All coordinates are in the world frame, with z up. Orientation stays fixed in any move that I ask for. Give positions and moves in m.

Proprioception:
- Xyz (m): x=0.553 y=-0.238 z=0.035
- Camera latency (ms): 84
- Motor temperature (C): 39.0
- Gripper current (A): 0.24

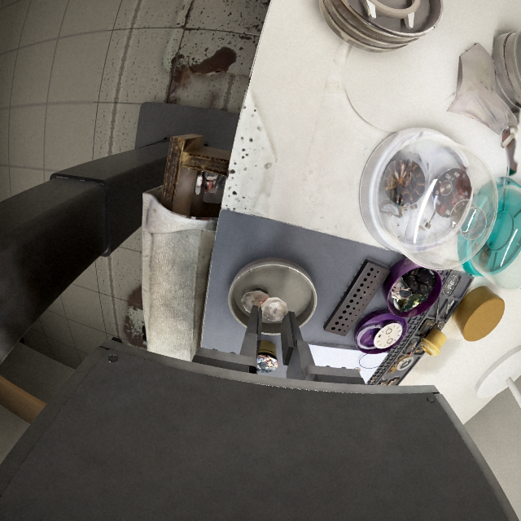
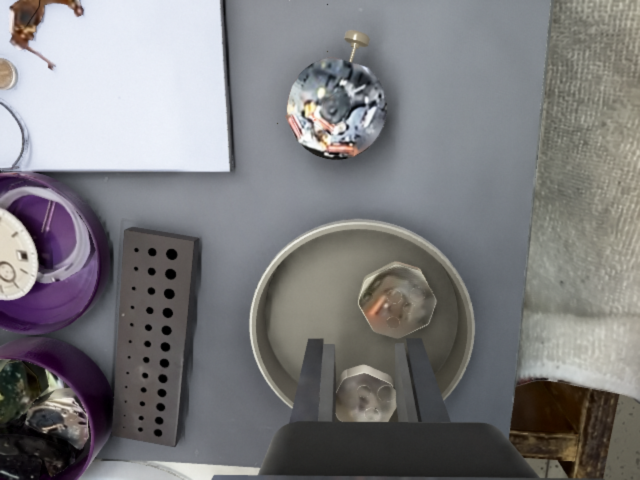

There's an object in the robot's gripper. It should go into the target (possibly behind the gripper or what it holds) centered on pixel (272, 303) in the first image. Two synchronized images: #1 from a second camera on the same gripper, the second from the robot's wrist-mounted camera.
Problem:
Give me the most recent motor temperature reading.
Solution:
39.0 C
